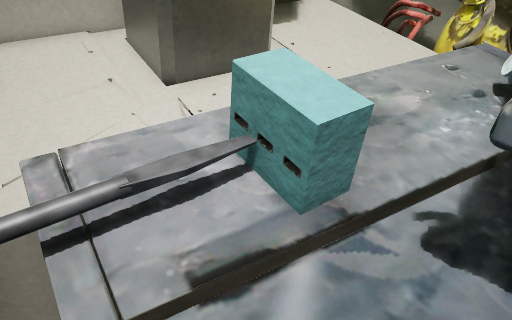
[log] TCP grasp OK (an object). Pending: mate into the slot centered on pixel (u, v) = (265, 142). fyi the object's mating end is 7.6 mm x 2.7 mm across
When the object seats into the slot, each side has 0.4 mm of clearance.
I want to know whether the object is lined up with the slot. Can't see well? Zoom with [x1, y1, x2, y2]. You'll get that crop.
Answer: [190, 90, 290, 190]
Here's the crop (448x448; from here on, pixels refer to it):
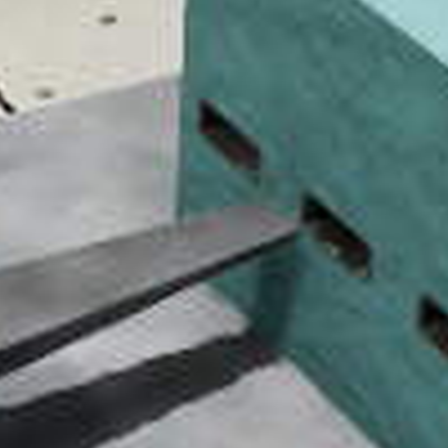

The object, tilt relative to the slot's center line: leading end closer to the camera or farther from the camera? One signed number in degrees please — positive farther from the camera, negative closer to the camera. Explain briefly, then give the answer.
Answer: If it were straight, the object would be seen about 60° from end-on
It's seen about 60° from end-on
Its tail end leans 60 - 60 = 0°
Answer: 0

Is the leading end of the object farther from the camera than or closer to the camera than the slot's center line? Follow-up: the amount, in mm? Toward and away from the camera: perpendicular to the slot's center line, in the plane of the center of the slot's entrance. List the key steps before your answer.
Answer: Leading end at (283,216), slot at (336,236)
Gap along the axis ≈ 0.7 mm
Pushed straight in, it lands at (290,213)
Its miss has a component of 35.4 px farther from the camera
Scale that way ≈ 6.29 px/mm
Offset = 35.4 / 6.29 = 5.6 mm
Answer: 5.6 mm farther

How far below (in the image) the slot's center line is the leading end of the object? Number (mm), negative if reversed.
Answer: -3.0

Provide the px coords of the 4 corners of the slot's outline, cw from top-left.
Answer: (307,192), (369,246), (365,281), (304,226)

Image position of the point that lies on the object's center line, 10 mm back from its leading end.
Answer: (181,253)

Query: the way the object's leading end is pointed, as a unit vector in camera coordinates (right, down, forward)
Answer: [0.81, -0.32, 0.50]

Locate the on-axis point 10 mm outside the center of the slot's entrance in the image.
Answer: (232,275)

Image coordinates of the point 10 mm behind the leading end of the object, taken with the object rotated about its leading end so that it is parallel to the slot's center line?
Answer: (180,253)
